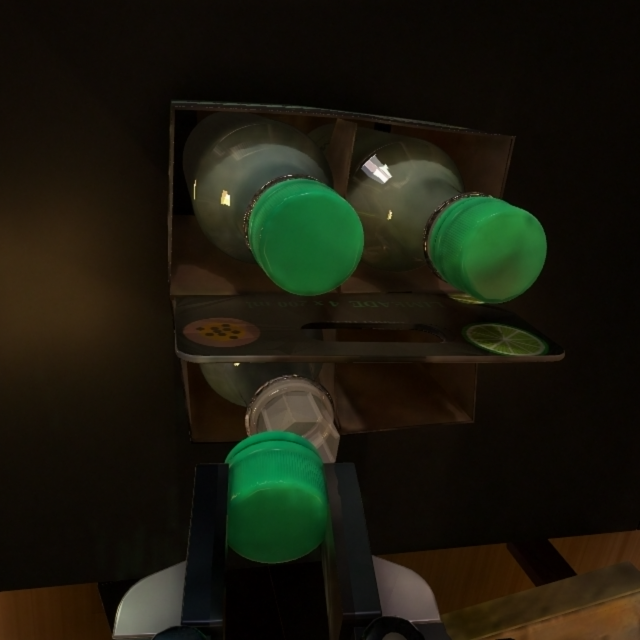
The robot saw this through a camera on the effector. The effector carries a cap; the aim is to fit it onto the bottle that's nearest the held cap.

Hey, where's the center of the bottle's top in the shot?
(303, 449)
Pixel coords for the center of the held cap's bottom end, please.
(273, 470)
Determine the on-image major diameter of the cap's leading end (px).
100 px
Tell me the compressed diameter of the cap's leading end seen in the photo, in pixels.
77 px
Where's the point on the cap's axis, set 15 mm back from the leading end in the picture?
(276, 515)
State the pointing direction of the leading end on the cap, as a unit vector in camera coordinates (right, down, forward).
[-0.12, -0.45, 0.88]
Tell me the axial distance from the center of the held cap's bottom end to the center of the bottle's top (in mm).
9.1 mm
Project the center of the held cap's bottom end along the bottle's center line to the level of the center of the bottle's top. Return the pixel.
(267, 450)
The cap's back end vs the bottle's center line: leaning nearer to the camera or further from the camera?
further
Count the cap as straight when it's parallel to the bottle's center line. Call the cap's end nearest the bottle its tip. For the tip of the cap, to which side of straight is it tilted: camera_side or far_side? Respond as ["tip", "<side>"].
["tip", "camera_side"]
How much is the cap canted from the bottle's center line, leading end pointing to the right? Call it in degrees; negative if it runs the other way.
9
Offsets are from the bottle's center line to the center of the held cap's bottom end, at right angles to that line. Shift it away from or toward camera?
Away
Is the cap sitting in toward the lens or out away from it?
in
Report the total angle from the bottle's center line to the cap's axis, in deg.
9°
